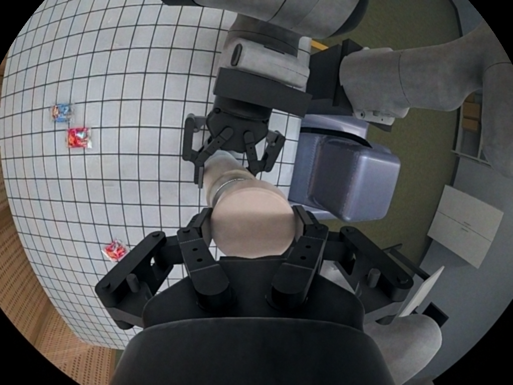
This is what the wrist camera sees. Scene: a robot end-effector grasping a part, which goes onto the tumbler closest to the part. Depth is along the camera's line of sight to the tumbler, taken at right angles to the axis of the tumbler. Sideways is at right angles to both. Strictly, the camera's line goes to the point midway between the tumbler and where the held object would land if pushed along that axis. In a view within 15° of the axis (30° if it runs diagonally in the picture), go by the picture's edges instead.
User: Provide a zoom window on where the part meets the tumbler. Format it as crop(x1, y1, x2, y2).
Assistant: crop(200, 140, 330, 270)
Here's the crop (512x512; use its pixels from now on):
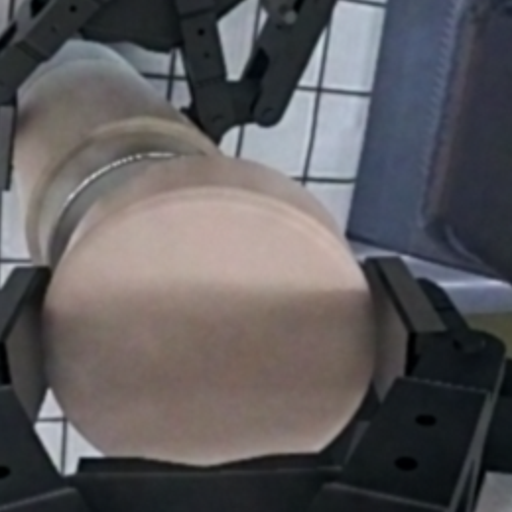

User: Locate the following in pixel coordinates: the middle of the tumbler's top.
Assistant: (154, 256)

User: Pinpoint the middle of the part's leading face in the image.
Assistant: (208, 299)

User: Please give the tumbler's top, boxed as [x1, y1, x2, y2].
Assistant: [44, 151, 257, 350]

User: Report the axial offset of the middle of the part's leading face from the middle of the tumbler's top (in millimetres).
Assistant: 38

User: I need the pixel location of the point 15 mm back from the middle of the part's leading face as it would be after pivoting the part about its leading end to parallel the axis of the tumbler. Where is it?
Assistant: (230, 333)

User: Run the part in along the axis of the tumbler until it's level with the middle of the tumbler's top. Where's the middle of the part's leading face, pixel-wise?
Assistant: (165, 232)

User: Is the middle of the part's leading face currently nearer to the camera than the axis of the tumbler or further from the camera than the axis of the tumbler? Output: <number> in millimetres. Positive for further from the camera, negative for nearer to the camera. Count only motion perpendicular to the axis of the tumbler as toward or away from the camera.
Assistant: -4

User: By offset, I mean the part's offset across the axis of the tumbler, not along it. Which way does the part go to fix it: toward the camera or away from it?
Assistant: Away from the camera, 4 mm.

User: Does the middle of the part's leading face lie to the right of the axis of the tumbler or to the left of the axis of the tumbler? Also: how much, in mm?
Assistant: 6 mm right

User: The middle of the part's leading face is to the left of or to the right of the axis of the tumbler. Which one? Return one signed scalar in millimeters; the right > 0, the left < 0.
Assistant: 6

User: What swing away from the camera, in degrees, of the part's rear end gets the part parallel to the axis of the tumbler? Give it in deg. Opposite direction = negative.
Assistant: 11

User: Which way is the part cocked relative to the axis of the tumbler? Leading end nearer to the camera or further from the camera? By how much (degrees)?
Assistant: 11° further
